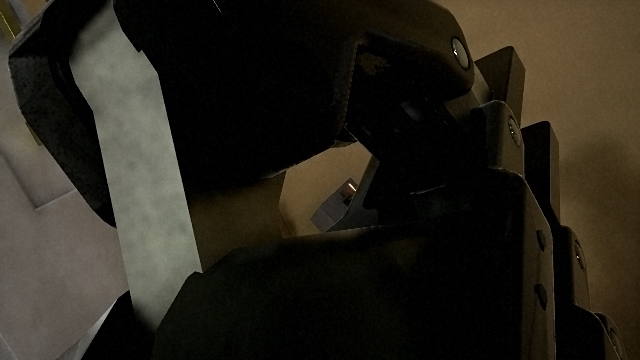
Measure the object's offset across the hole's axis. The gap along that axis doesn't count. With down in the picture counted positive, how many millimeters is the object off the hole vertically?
-4 mm

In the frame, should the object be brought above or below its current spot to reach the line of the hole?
Below

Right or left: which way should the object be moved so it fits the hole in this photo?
right

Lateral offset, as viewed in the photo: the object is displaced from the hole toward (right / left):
Left

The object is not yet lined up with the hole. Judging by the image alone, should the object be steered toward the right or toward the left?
Toward the right
